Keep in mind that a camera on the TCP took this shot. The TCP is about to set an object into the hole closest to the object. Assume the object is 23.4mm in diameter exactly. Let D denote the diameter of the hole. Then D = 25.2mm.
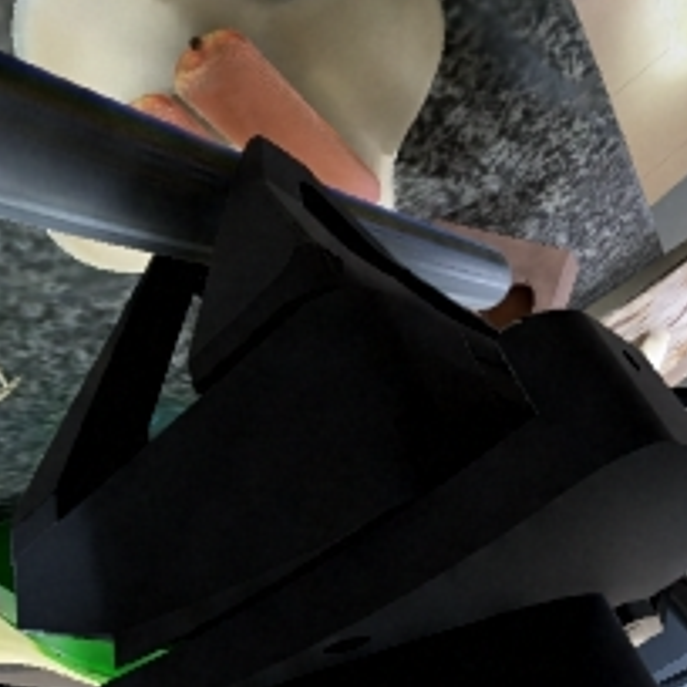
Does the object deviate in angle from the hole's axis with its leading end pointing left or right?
right
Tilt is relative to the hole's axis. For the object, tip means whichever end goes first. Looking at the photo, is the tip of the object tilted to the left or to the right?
To the right.
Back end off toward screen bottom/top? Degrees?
Toward screen bottom, 12°
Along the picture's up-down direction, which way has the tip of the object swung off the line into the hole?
Upward
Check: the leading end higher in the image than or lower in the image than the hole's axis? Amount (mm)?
lower, 3.0 mm
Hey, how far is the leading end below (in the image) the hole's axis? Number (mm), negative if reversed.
3.0
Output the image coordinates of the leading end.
(482, 277)
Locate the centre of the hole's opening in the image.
(505, 300)
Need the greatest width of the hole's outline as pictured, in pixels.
60 px
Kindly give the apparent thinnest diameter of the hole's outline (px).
55 px
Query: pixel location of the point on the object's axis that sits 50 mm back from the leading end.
(421, 262)
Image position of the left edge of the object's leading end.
(453, 281)
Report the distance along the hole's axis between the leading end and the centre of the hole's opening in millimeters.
Can't tell exactly at this size: roughly 15 to 46 mm. A closer look would help.
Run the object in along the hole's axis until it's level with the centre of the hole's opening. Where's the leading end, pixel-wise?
(511, 307)
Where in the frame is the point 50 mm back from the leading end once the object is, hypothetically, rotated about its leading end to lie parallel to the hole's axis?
(433, 227)
